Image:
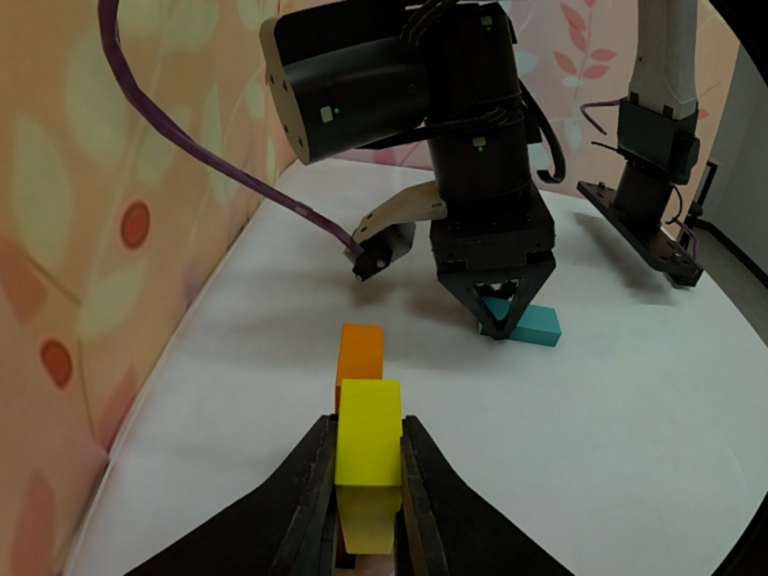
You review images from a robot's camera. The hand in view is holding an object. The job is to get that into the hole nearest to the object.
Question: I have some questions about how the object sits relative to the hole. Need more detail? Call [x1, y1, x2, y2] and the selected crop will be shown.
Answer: [270, 376, 470, 576]
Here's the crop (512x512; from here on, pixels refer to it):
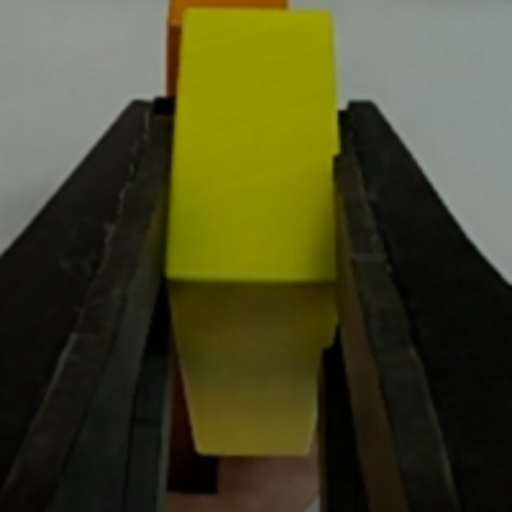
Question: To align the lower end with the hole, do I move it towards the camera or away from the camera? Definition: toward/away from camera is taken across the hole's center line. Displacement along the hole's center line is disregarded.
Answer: towards
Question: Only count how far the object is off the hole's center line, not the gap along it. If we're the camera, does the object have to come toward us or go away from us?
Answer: toward us
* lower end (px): (252, 357)
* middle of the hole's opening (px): (172, 400)
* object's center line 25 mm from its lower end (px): (253, 287)
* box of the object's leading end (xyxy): [196, 264, 308, 456]
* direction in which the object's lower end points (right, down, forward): [-0.04, 0.81, 0.59]
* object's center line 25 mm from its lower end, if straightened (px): (267, 290)
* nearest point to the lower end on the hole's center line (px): (172, 361)
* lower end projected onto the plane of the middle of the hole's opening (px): (244, 396)
